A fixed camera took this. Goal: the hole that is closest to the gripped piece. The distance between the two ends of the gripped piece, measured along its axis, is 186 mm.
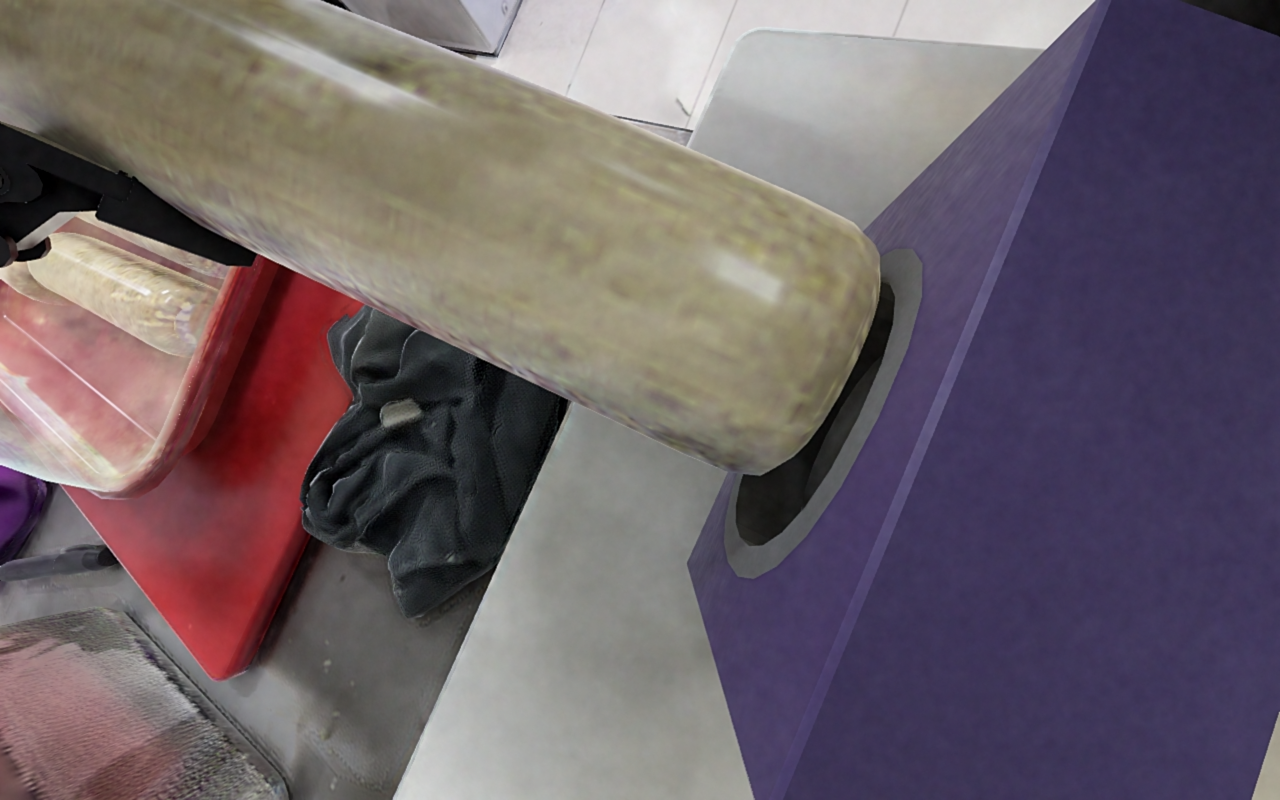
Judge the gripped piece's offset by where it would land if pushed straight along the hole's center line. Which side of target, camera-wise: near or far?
Near.

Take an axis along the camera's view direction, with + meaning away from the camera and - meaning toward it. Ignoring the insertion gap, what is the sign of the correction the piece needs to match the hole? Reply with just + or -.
+

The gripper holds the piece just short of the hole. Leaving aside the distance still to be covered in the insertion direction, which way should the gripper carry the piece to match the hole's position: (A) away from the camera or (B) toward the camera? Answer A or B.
A

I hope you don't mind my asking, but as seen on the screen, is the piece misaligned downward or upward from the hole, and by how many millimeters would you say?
Upward, 7.7 mm
